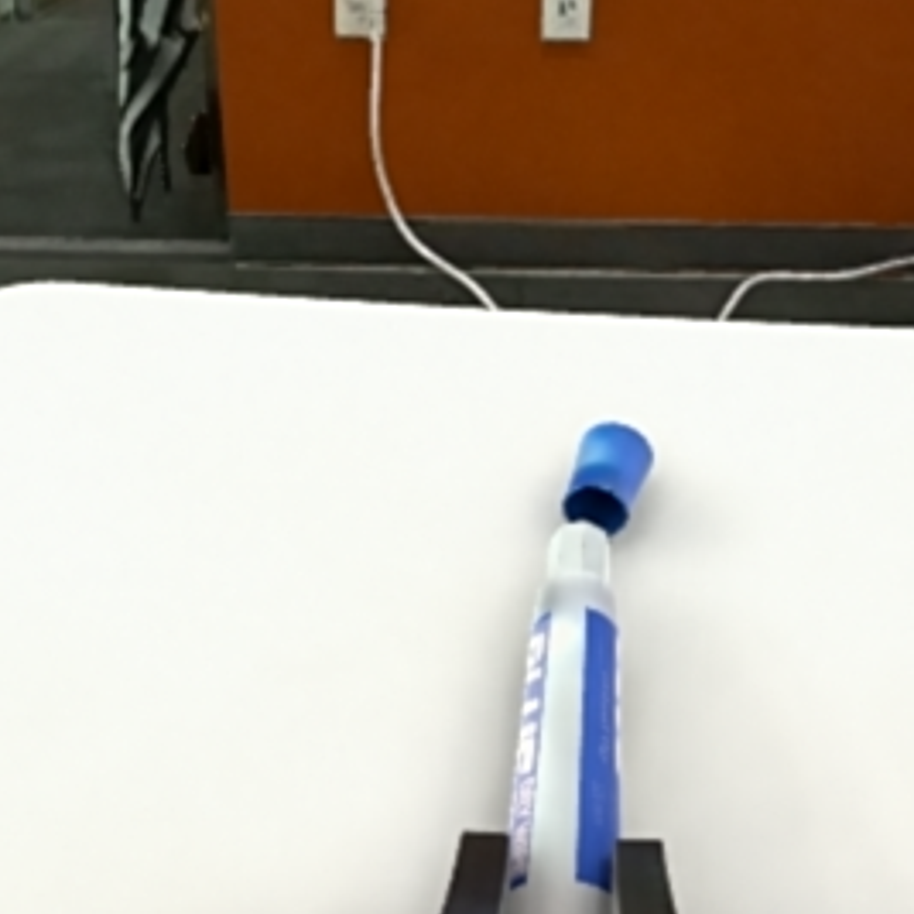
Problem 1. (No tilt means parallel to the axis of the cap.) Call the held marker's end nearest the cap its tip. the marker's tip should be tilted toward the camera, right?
yes

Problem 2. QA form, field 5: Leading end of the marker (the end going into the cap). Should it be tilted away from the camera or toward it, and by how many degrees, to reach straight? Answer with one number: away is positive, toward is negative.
-7°

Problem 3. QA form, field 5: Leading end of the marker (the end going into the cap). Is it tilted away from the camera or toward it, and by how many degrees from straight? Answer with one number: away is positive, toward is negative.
7°

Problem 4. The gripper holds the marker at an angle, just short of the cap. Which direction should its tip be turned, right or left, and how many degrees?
Right, 10 degrees

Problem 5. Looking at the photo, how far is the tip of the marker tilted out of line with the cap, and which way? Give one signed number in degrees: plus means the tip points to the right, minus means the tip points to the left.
-10°

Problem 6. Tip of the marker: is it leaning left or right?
Left.

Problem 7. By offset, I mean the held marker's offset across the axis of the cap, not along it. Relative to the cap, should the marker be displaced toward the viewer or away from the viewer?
Away from the viewer
